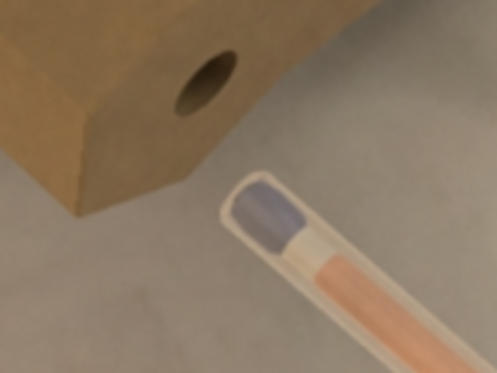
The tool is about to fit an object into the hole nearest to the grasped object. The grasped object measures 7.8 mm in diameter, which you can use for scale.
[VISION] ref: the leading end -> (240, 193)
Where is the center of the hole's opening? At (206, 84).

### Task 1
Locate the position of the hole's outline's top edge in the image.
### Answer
(236, 52)

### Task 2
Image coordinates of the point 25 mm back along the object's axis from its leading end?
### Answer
(404, 335)

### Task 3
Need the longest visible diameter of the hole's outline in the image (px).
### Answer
87 px

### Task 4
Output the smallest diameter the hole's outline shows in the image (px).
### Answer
30 px

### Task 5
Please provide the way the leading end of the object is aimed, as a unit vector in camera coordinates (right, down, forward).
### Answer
[-0.76, -0.65, 0.06]

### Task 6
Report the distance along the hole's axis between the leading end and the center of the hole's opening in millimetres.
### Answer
11.1 mm

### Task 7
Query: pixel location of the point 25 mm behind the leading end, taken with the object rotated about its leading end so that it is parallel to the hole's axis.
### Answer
(400, 340)

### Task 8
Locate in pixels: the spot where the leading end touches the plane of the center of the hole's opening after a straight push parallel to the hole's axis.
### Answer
(170, 129)

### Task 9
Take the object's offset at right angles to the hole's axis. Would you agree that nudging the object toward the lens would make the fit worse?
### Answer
No

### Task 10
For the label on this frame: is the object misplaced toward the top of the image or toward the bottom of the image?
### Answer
Bottom

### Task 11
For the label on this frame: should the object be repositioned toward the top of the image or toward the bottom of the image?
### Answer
Top

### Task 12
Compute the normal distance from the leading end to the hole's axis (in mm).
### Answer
6.7 mm

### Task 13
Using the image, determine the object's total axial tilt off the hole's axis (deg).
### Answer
2 degrees
